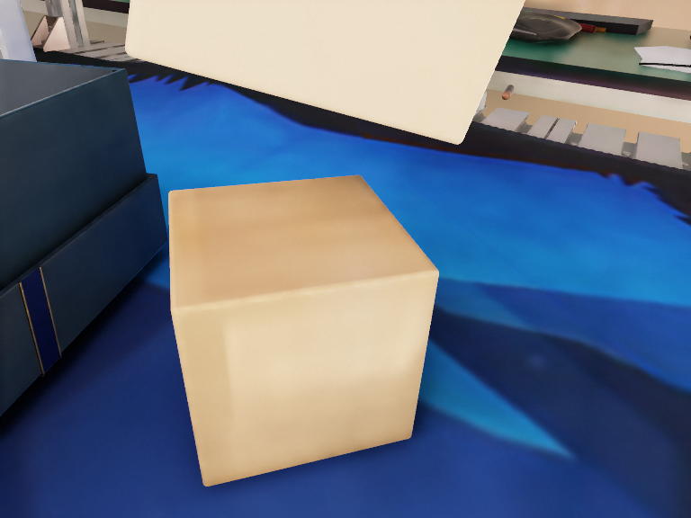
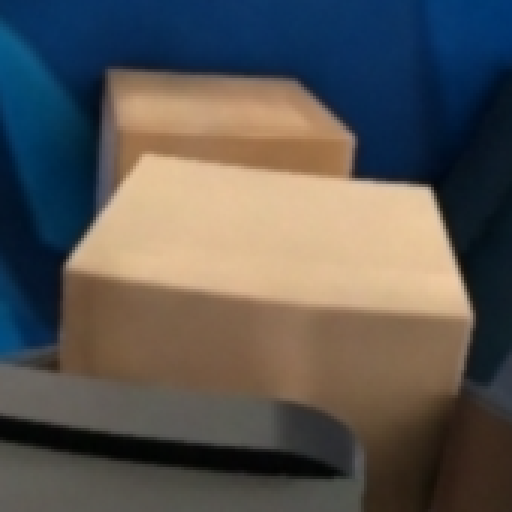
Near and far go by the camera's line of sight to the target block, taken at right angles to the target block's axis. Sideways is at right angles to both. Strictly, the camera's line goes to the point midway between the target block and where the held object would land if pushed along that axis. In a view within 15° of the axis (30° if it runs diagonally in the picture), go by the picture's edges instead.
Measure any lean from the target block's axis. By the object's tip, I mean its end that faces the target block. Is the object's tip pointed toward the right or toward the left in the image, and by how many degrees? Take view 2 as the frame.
Toward the right, 14°
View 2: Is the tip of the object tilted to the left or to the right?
The tip is tilted to the right.
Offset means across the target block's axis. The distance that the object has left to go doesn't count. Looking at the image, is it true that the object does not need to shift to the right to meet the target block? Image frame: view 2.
Yes
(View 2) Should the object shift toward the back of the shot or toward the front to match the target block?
Toward the back
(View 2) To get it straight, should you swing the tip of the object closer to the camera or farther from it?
closer
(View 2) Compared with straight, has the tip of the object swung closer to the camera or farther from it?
farther
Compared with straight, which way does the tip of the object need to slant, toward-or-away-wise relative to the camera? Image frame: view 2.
Toward the camera
